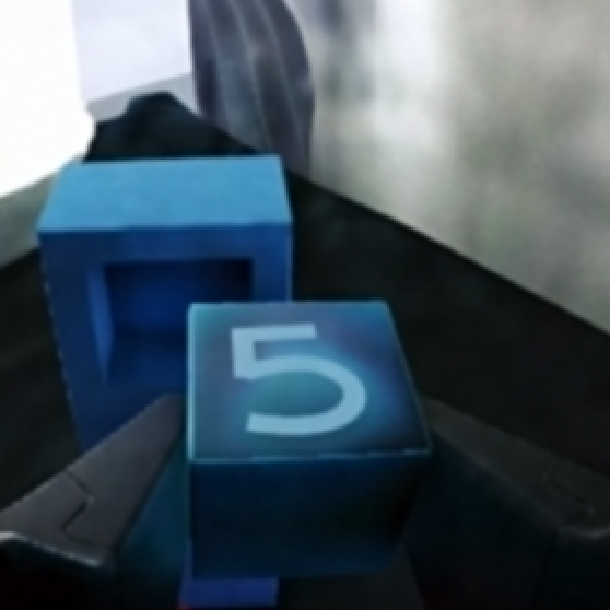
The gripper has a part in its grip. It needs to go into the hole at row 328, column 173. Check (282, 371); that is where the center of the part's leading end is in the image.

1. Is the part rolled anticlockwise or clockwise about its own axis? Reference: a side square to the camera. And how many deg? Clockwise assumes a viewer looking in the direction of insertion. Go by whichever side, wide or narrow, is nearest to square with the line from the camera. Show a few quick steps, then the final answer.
Across its leading end, its midline runs from (190, 373) to (372, 369)
Square to the camera, that would run from (192, 383) to (373, 358)
So it's rolled about 10° clockwise
So: Clockwise, 10°

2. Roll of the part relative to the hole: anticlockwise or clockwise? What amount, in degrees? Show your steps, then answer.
Across its leading end, its midline runs from (190, 373) to (372, 369)
Matched to the hole, that would run from (190, 375) to (372, 366)
So it's rolled about 2° clockwise
So: Clockwise, 2°

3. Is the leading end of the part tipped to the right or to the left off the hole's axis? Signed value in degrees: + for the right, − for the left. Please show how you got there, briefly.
Leading end at (282, 371)
20 mm back along its center line: (295, 469)
If it were straight, that would be at (292, 463)
The difference has a component of 3.4 px to the right
At about 7.0 px/mm, that's 3.4 / 7.0 = 0.5 mm
Its rear end leans asin(0.5 / 20) = 1° that way, so its leading end points to the left
So: -1

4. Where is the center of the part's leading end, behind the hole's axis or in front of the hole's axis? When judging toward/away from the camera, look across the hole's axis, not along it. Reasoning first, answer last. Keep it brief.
Leading end at (282, 371), hole at (173, 328)
Gap along the axis ≈ 26.7 mm
Pushed straight in, it lands at (272, 281)
Its miss has a component of 45.5 px toward the viewer
Scale that way ≈ 4.14 px/mm
Offset = 45.5 / 4.14 = 11.0 mm
So: In front

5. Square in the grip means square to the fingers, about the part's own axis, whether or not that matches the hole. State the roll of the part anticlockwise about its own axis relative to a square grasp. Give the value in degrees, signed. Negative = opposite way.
-1

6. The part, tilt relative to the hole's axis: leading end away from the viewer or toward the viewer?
Toward

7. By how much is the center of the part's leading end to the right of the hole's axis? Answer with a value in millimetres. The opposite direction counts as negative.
+19.6

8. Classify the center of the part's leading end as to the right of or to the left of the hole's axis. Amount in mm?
Right, 19.6 mm

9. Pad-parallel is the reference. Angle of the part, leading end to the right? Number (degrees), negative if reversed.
-1

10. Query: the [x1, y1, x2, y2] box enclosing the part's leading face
[189, 298, 386, 432]

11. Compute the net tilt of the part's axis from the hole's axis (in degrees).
4°
